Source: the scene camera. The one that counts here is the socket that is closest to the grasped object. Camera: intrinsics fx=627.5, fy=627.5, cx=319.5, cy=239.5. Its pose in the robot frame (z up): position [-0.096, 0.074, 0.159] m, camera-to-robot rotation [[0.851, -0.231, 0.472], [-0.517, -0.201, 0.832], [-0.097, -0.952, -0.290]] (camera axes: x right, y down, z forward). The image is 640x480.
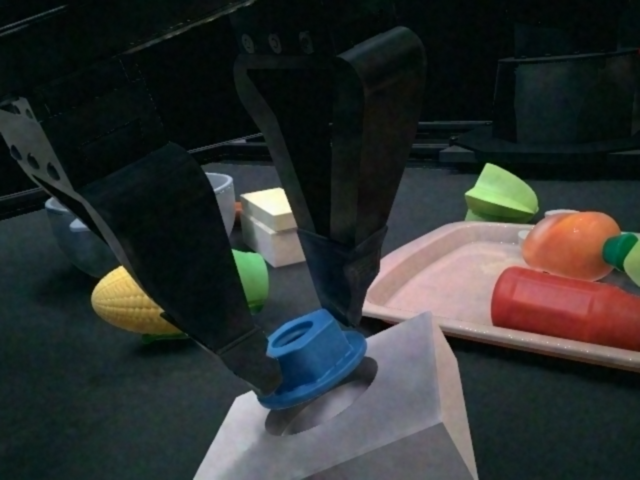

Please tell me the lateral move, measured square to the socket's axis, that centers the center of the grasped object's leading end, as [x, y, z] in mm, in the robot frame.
[-2.4, -3.0, 0.2]
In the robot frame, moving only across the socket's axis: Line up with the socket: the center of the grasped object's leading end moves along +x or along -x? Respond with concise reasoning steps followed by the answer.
Move right ≈ -1.3 mm, along [0.90, -0.25, 0.36]
Move to the far side ≈ -3.6 mm, along [0.33, 0.93, -0.19]
x: -1.3 × 0.9 + -3.6 × 0.33 = -2.4 mm
So: -x
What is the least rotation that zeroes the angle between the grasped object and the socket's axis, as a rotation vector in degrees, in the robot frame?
[-1, 0, 0]
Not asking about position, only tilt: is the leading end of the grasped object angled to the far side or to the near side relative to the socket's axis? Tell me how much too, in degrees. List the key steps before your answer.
If it were straight, the grasped object would be seen about 71° from end-on
It's seen about 70° from end-on
Its rear end leans 71 - 70 = 1° to the near side, so its leading end points to the far side
So: 1° to the far side
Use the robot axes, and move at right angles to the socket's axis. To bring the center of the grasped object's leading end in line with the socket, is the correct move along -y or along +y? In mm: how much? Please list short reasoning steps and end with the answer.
Move right ≈ -1.3 mm, along [0.90, -0.25, 0.36]
Move to the far side ≈ -3.6 mm, along [0.33, 0.93, -0.19]
y: -1.3 × -0.25 + -3.6 × 0.93 = -3.0 mm
So: 3.0 mm -y
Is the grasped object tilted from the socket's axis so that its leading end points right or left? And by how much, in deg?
0°
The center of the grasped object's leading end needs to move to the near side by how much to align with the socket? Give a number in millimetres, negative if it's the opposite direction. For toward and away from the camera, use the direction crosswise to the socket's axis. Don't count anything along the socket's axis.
+3.6
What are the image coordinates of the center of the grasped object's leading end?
x=313, y=371
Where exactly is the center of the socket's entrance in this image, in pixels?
x=320, y=393
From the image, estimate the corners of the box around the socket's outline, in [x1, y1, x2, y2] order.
[264, 356, 377, 435]
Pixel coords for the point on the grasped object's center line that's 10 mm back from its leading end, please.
x=296, y=341
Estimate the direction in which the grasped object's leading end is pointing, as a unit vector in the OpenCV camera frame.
[0.47, 0.86, 0.18]
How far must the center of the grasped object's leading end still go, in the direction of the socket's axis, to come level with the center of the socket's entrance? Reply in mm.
5.2 mm
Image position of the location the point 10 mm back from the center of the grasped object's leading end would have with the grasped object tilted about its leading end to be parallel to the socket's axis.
x=296, y=341
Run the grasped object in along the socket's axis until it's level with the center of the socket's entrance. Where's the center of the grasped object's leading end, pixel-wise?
x=322, y=387
